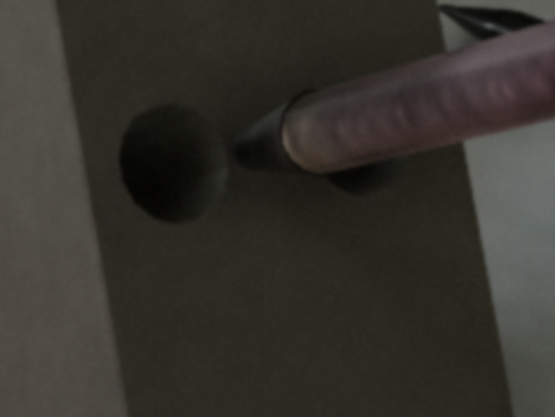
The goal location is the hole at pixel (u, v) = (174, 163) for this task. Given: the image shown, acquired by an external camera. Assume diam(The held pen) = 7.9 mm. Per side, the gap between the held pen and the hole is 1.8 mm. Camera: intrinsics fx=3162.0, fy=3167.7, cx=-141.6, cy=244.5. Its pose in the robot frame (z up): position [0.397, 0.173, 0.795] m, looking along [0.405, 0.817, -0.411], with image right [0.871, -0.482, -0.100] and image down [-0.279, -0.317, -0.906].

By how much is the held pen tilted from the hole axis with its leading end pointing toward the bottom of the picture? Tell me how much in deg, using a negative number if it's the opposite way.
-1
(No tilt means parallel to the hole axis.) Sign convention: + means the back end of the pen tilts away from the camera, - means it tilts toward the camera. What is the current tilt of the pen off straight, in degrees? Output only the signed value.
-9
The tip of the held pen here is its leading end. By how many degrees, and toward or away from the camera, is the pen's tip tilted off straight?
9 degrees, away from the camera.
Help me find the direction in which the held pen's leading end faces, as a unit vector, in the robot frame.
[0.15, 0.89, -0.43]
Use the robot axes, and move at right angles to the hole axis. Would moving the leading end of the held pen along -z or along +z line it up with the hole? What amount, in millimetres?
+z, 1.0 mm
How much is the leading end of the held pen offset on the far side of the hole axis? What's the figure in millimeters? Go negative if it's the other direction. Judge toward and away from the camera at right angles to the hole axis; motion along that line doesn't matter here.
7.6
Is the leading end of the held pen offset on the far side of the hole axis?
Yes
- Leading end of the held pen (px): [249, 151]
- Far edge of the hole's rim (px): [224, 146]
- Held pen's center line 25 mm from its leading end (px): [356, 123]
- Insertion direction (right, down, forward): [-0.38, 0.14, 0.91]
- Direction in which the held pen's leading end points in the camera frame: [-0.26, 0.07, 0.96]
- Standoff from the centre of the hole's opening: 1.0 mm
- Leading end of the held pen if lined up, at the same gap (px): [179, 161]
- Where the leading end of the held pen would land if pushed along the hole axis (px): [244, 153]
